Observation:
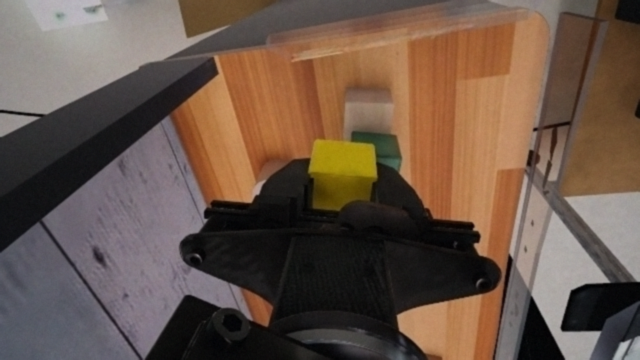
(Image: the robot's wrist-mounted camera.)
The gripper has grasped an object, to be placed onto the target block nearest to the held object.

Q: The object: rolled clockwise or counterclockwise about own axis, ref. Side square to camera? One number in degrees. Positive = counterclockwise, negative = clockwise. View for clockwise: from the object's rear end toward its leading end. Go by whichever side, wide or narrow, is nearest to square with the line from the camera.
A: -2

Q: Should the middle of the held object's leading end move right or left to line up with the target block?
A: right

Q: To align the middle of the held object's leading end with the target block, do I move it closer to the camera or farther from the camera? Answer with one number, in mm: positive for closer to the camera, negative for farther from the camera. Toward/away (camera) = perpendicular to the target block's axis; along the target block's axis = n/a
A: -17

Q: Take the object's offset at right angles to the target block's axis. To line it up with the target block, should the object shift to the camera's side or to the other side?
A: the other side

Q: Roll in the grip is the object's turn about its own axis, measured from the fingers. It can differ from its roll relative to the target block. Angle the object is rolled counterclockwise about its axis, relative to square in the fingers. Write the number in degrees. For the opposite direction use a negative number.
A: -1
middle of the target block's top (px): (373, 177)
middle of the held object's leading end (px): (342, 165)
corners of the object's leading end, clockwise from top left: (314, 138), (374, 143), (367, 190), (312, 185)
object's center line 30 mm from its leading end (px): (340, 201)
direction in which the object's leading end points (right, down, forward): [0.08, -0.55, 0.83]
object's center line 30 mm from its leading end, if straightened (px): (339, 200)
